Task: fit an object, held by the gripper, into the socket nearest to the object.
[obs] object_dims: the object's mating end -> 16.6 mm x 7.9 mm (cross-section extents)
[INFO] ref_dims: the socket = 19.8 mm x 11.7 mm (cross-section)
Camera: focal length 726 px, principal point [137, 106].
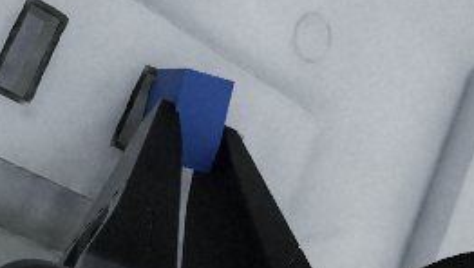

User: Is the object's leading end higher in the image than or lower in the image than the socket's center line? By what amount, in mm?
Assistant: 0 mm
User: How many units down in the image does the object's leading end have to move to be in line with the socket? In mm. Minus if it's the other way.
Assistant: 0
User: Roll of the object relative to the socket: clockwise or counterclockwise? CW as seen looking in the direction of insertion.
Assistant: counterclockwise
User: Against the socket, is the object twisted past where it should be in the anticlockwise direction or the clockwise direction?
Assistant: anticlockwise
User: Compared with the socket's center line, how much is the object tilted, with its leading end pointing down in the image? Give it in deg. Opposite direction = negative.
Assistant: 0
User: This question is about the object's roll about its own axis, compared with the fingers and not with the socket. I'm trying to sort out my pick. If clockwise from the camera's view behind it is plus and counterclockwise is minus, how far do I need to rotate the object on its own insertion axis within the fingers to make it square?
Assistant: 9°
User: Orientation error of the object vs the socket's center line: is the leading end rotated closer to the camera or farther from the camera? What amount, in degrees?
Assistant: farther, 11°
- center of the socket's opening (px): [150, 115]
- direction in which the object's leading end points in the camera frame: [-0.32, -0.03, 0.95]
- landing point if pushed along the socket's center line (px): [151, 114]
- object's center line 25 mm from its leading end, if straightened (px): [216, 124]
